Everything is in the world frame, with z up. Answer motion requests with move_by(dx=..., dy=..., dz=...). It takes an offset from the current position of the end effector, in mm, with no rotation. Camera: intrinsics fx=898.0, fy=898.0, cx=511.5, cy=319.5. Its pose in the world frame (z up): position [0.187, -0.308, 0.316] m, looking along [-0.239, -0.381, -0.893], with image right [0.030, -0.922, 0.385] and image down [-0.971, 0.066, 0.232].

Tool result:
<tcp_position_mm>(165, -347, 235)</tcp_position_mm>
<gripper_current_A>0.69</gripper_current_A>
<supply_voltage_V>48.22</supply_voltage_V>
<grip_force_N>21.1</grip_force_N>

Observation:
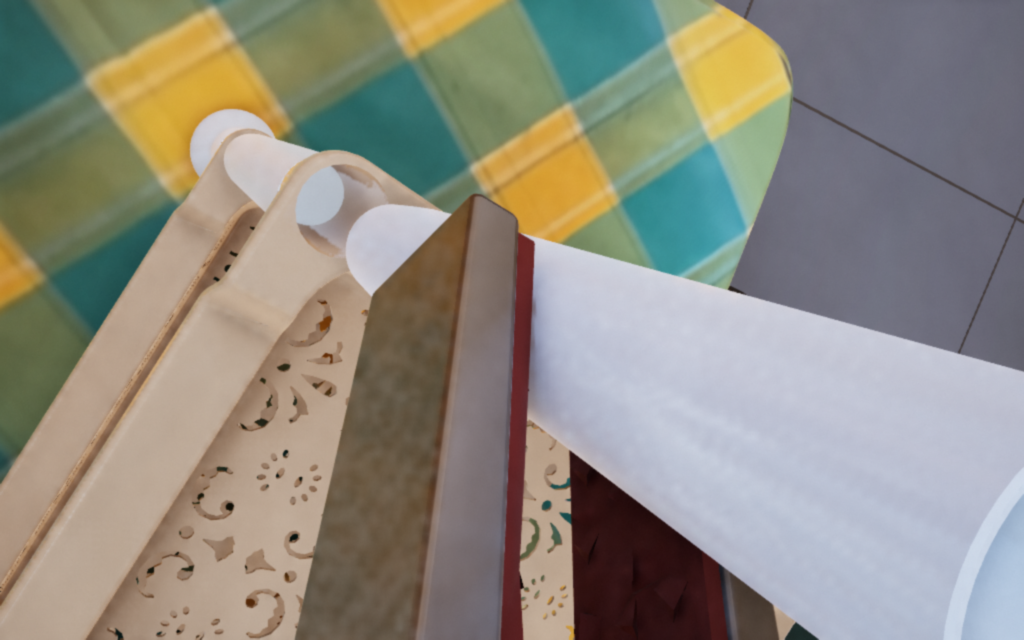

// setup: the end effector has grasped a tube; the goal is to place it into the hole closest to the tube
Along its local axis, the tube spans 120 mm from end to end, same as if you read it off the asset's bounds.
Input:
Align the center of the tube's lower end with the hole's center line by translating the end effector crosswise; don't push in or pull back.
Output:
move_by(dx=5, dy=5, dz=0)
